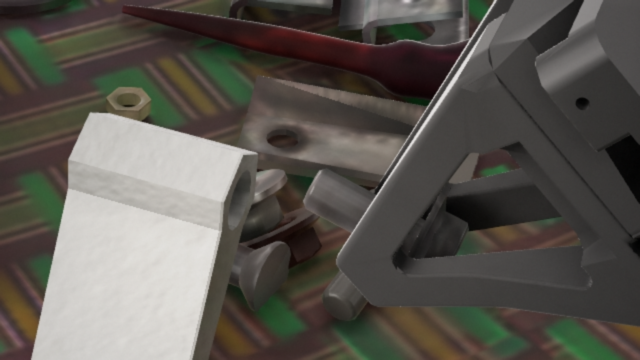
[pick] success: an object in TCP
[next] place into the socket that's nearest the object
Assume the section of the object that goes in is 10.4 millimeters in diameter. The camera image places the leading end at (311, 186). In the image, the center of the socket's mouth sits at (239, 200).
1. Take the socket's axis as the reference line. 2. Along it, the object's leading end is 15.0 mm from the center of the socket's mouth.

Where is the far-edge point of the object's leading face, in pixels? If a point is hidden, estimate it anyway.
(313, 186)

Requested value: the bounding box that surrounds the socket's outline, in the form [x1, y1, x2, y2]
[228, 169, 250, 230]

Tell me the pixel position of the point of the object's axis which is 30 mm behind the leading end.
(428, 248)

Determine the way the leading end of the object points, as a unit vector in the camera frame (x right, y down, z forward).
[-0.88, -0.47, 0.07]

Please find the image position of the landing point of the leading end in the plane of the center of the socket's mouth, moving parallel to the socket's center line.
(249, 169)

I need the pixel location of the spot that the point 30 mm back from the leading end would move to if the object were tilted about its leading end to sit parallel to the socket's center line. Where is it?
(438, 220)

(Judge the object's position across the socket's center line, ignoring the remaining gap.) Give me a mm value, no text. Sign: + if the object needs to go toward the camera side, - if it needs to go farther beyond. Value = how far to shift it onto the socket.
1.4

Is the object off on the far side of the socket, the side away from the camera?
Yes

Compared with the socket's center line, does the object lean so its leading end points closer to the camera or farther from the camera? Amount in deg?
Closer, 8.8°

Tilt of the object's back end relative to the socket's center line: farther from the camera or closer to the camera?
Farther

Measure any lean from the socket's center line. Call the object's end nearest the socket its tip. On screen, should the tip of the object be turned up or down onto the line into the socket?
down

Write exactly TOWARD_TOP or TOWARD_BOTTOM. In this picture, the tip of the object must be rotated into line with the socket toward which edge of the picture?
TOWARD_BOTTOM
